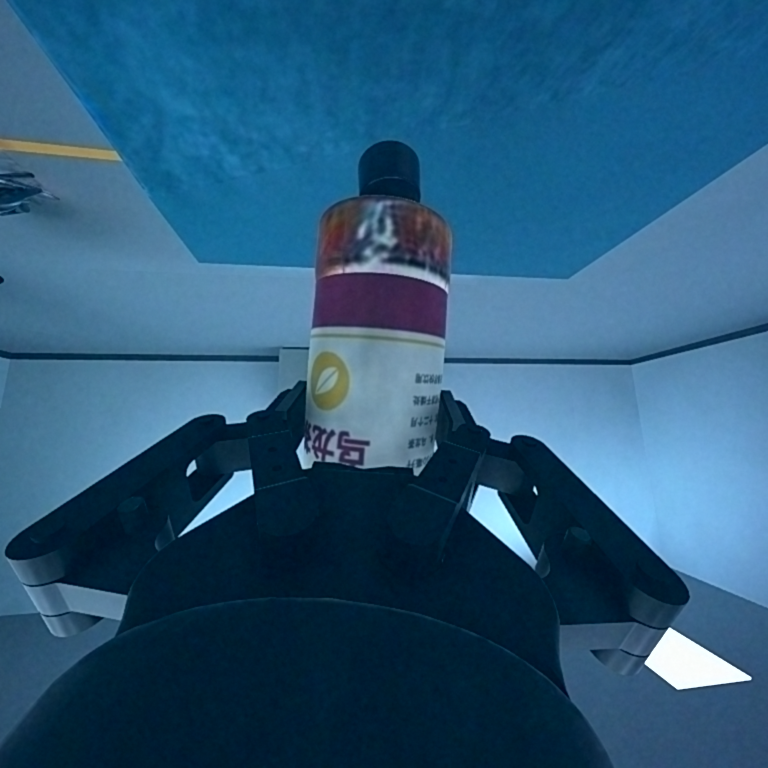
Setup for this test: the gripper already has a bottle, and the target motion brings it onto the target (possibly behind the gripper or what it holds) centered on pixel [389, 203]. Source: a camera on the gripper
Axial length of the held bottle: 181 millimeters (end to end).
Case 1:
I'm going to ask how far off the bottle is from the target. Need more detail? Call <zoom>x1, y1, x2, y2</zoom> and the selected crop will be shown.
<zoom>190, 90, 590, 490</zoom>
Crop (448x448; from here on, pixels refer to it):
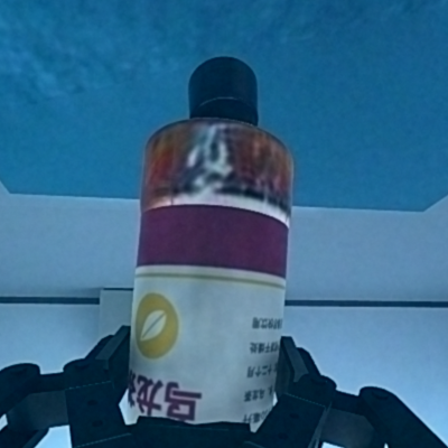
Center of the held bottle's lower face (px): [219, 154]
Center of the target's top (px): [223, 126]
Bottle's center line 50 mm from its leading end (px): [210, 271]
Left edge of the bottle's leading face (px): [150, 149]
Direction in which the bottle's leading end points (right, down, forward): [0.08, -0.99, -0.06]
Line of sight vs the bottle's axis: 66 degrees
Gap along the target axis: 14.0 mm
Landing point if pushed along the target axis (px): [218, 125]
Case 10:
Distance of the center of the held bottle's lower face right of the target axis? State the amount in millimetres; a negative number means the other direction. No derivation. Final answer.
-2.3
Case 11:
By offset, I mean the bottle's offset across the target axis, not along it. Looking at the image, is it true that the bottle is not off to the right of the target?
Yes
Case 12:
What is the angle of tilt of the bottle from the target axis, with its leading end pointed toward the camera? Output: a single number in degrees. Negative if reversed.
+13
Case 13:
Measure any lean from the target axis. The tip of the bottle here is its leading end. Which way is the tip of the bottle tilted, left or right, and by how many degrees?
Right, 6 degrees
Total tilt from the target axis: 15 degrees
